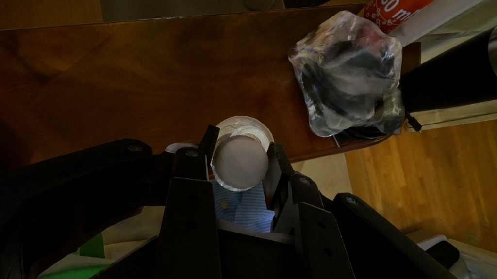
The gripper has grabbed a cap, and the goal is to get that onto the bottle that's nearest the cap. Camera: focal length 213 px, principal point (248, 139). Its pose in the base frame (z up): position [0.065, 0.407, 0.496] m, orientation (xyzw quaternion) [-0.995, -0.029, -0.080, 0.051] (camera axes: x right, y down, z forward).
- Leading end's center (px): (237, 165)
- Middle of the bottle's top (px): (251, 145)
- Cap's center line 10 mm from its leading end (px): (240, 162)
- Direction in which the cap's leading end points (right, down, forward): [-0.19, 0.28, 0.94]
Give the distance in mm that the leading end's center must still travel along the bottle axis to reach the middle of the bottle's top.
Unclear from nearly end-on: about 7 to 22 mm. A side view would help.
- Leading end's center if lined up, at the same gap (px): (257, 143)
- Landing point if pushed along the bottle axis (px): (234, 164)
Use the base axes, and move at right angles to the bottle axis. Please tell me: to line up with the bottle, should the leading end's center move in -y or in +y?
+y
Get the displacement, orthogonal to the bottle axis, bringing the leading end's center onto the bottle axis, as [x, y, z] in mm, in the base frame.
[11.1, 13.7, 0.0]
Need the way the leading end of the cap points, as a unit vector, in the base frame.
[-0.02, -0.19, -0.98]
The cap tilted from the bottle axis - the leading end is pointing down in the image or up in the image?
Down
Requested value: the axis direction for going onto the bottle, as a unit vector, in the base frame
[0.00, 0.00, -1.00]
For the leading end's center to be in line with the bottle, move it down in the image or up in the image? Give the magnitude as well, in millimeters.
13 mm up
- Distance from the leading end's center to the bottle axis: 18 mm
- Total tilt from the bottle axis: 11°
